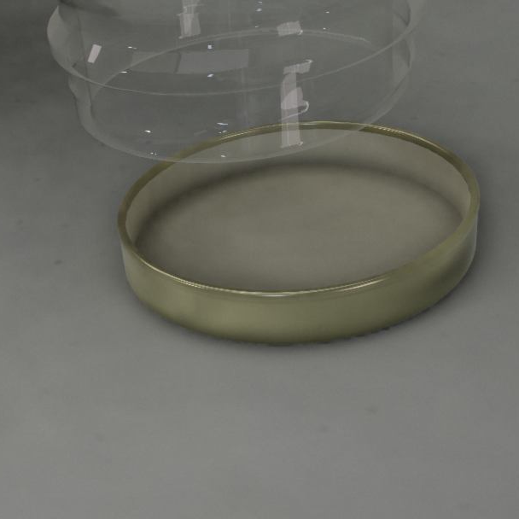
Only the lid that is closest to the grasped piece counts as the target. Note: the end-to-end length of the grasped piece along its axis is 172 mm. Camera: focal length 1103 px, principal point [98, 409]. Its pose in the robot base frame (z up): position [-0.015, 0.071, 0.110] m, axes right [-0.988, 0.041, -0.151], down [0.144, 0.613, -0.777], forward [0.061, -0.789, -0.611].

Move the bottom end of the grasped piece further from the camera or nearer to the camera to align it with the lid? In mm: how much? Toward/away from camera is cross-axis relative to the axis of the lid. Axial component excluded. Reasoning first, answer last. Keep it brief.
Bottom at [239, 91], lid at [292, 196]
Gap along the axis ≈ 19.9 mm
Pushed straight in, it lands at [246, 191]
Its miss has a component of 9.8 px further from the camera
Scale that way ≈ 2.54 px/mm
Offset = 9.8 / 2.54 = 3.9 mm
=> nearer, 3.9 mm
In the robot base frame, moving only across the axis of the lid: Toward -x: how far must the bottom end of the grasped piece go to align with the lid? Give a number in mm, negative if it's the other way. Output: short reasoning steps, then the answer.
Move to the right ≈ 8.4 mm, along [-0.99, 0.13, 0.00]
Move further from the camera ≈ -3.9 mm, along [-0.13, -0.99, 0.00]
x: 8.4 × -0.99 + -3.9 × -0.13 = -7.8 mm
=> 7.8
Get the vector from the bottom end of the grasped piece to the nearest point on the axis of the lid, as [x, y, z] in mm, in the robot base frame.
[-7.8, 5.0, 0.0]
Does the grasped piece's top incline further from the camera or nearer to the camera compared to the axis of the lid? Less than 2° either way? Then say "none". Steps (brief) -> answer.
If it were straight, the grasped piece would be seen about 67° from end-on
It's seen about 68° from end-on
Its top leans 68 - 67 = 1° further from the camera, so its bottom points nearer to the camera
=> none
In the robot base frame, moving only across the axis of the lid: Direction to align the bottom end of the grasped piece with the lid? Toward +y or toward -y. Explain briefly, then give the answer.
Move to the right ≈ 8.4 mm, along [-0.99, 0.13, 0.00]
Move further from the camera ≈ -3.9 mm, along [-0.13, -0.99, 0.00]
y: 8.4 × 0.13 + -3.9 × -0.99 = 5.0 mm
=> +y
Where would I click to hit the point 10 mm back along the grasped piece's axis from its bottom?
[235, 36]
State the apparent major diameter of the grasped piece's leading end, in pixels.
334 px
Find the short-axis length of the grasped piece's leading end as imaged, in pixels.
130 px
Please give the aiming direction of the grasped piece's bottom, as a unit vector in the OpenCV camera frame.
[0.15, 0.78, 0.60]
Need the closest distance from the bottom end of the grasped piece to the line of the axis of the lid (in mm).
9.2 mm
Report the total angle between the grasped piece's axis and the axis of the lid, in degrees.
1°
